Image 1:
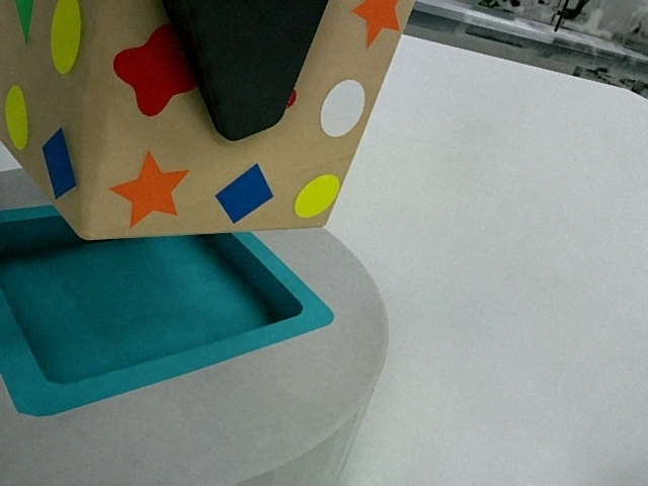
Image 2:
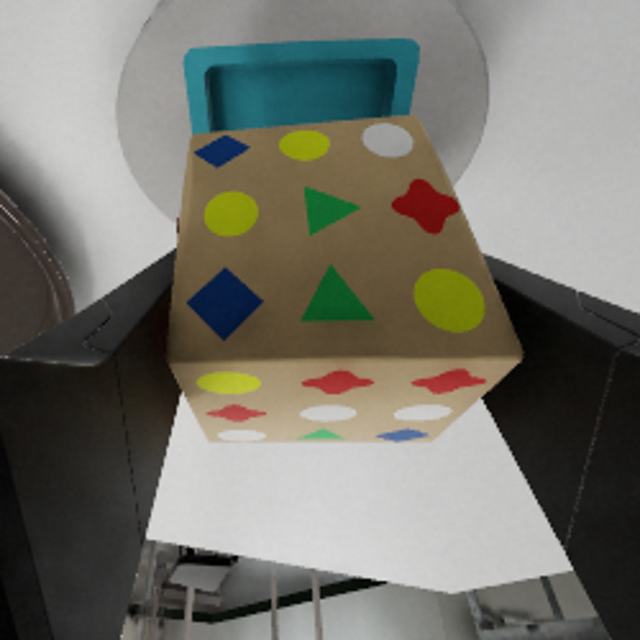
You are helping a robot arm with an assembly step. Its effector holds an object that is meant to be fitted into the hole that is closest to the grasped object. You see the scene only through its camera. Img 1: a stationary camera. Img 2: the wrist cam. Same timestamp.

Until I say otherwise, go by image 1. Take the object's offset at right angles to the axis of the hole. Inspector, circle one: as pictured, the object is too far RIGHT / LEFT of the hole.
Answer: Right
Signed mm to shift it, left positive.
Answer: 0.9 mm
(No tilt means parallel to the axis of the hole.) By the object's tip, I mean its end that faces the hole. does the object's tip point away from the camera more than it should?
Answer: no
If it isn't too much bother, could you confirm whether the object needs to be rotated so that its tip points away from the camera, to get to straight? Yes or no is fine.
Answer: Yes
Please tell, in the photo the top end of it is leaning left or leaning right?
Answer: right
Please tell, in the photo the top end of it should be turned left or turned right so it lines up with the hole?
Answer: left
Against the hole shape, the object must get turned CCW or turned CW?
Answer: CW
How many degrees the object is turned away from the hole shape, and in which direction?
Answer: 3° counterclockwise
